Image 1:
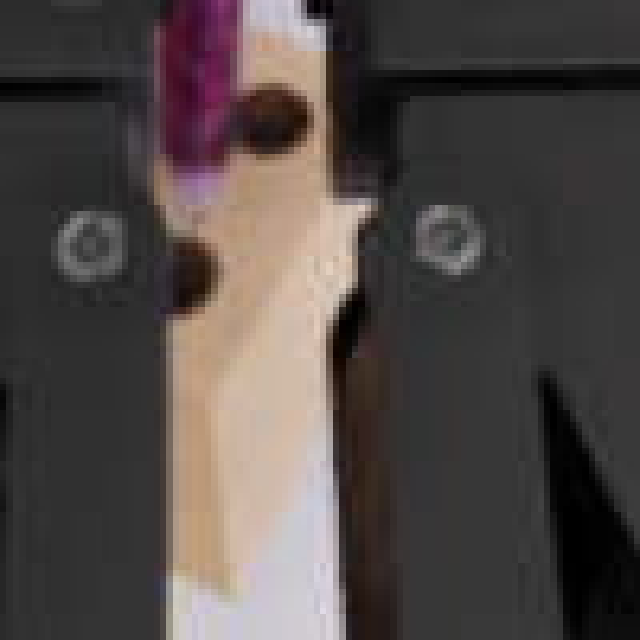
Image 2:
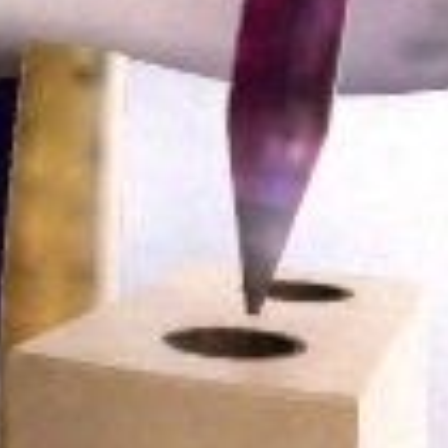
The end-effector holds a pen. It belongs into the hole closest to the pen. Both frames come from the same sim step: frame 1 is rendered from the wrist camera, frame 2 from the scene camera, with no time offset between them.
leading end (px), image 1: (195,227)
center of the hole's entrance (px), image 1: (171,275)
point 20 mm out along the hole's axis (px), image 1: (155,151)
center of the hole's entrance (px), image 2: (235,342)
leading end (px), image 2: (252,314)
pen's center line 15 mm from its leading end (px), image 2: (277,122)
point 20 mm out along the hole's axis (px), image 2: (244,66)
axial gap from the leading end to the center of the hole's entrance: 1 mm
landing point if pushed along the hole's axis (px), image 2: (252,327)
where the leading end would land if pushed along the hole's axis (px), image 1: (196,233)
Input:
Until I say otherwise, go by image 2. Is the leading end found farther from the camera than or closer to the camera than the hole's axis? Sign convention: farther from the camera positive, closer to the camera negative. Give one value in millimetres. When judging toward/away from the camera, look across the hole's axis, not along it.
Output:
6
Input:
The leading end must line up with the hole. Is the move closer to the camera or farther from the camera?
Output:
closer
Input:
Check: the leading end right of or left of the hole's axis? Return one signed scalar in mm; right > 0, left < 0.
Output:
1
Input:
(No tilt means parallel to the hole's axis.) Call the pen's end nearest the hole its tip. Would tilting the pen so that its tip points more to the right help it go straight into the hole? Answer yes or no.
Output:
yes
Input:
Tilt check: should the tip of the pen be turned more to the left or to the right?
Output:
right
